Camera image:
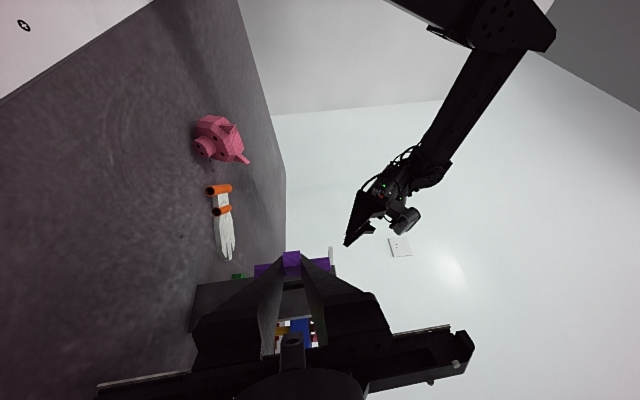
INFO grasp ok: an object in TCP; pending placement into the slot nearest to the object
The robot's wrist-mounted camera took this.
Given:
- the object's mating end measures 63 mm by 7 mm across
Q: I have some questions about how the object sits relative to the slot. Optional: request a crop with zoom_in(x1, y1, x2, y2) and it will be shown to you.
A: zoom_in(240, 210, 360, 330)
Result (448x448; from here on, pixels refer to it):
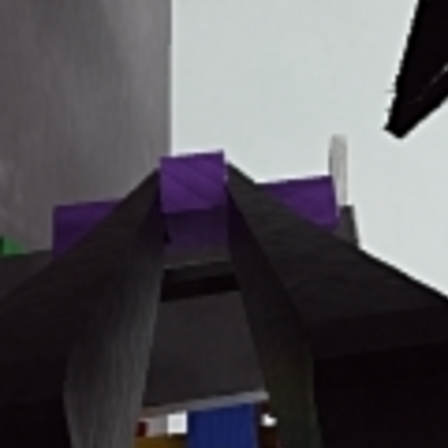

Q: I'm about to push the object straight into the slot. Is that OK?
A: No. Tilt the object's back end 7 degrees to the left, pivoting on its leading end. Shift the object 6 mm to the left and 4 mm toward the bottom of the picture. Then slide it straight in.
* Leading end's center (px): [204, 260]
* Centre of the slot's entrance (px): [186, 281]
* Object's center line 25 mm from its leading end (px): [202, 241]
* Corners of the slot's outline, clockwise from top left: [80, 281], [290, 250], [294, 282], [79, 314]
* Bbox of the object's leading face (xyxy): [103, 242, 303, 279]
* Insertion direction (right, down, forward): [0.05, 0.55, 0.83]

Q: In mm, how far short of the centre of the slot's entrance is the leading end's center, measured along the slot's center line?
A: Unclear from nearly end-on: probably 0 to 19 mm. A side view would settle it.
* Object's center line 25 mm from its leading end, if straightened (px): [190, 240]
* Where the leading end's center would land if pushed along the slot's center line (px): [208, 266]
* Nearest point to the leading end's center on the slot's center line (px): [182, 276]
